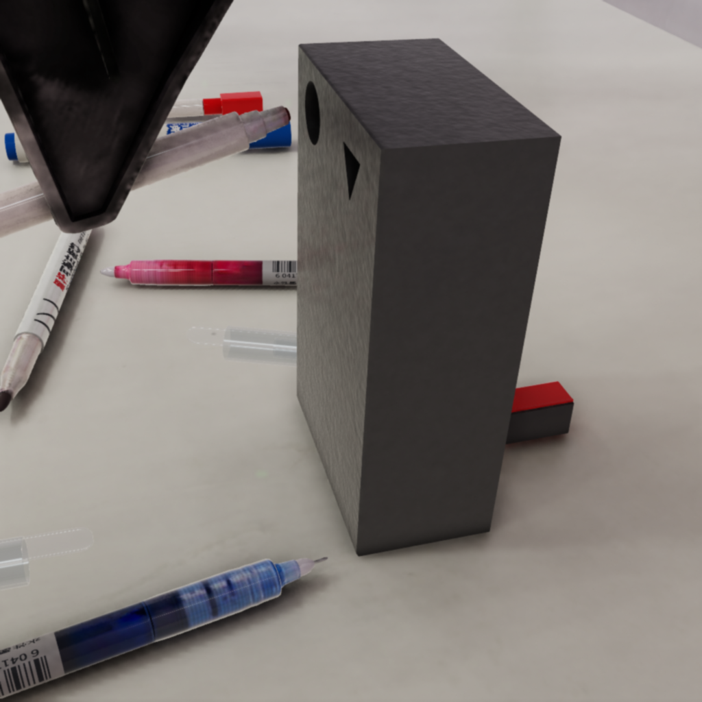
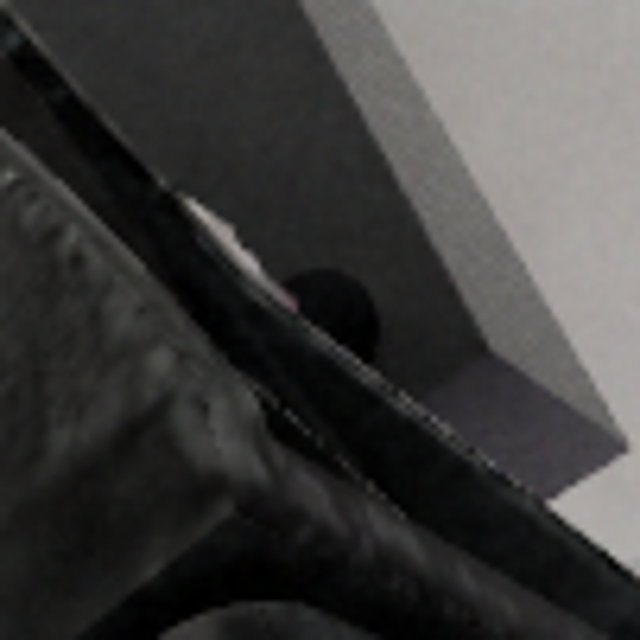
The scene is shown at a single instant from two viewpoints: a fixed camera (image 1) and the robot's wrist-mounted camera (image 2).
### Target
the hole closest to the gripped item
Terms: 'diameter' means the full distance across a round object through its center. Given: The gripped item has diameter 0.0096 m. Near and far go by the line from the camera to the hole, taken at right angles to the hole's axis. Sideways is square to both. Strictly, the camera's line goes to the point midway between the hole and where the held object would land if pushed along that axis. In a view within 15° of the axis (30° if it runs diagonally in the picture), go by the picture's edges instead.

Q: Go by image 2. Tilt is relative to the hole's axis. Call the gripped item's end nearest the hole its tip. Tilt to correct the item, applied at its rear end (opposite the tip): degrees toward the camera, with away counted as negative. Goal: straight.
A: 15°
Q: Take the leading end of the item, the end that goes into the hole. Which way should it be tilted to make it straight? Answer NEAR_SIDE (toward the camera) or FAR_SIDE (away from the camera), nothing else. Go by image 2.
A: FAR_SIDE
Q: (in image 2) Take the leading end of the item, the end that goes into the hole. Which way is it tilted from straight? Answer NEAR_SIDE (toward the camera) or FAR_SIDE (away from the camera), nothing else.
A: NEAR_SIDE
